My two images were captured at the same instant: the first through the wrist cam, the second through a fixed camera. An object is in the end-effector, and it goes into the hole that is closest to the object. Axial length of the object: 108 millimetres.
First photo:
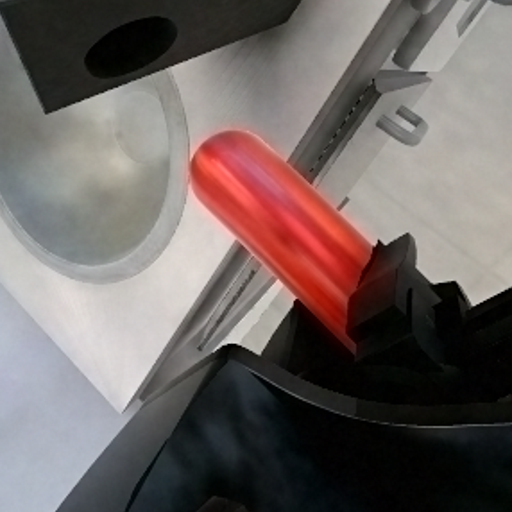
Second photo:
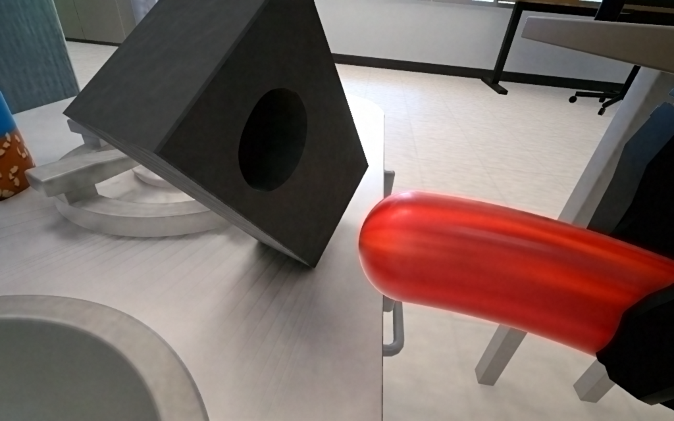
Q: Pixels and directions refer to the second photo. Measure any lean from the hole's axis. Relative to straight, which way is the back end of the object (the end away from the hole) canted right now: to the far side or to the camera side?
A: Far side
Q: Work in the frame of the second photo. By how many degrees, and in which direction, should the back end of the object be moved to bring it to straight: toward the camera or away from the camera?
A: 15°, toward the camera
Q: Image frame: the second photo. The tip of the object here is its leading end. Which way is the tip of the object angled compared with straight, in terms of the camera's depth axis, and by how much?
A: Toward the camera, 15°
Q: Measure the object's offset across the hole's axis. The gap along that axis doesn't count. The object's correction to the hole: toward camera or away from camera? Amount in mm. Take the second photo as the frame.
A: Toward camera, 3 mm.
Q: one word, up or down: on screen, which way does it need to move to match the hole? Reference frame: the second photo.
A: up
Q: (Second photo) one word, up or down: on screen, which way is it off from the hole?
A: down
